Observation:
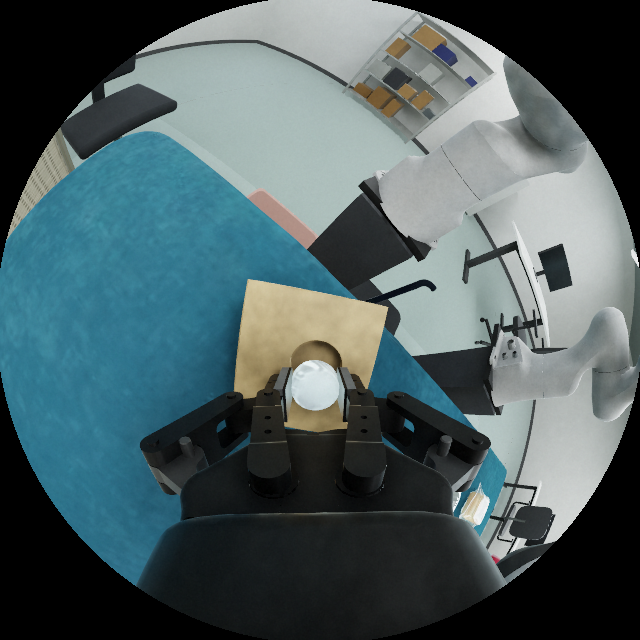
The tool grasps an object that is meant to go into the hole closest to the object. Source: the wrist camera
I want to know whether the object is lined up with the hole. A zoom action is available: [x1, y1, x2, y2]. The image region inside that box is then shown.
[260, 310, 370, 420]
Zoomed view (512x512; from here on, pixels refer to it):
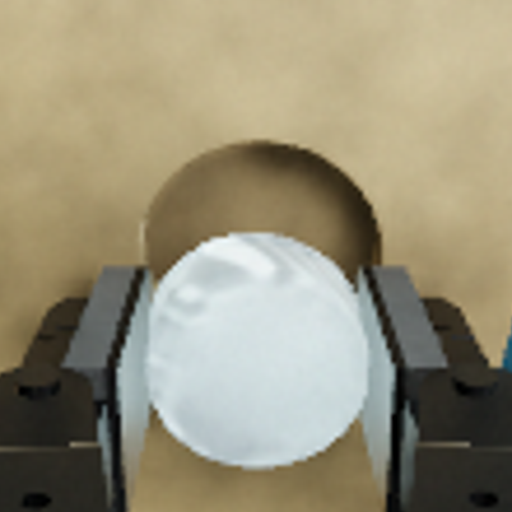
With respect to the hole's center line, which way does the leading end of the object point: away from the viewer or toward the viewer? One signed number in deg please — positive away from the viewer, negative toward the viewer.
0
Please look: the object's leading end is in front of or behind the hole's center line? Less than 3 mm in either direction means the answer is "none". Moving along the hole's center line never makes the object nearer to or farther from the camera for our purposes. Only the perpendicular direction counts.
Behind
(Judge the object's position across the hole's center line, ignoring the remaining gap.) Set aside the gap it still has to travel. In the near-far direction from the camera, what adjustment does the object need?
Move it nearer the camera.
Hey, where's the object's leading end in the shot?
(255, 330)
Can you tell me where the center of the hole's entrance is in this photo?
(260, 259)
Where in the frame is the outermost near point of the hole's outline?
(259, 140)
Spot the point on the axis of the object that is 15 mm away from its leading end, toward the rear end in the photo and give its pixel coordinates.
(254, 372)
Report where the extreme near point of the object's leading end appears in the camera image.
(254, 230)
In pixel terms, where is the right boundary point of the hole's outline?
(383, 257)
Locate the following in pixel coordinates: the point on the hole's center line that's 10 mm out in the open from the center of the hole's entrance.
(260, 283)
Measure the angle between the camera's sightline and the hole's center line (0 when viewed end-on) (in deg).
20 degrees
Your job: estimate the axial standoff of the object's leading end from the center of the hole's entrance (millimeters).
3.2 mm
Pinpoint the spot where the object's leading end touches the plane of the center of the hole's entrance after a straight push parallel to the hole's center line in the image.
(255, 322)
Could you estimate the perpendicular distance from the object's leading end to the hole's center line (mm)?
10.4 mm
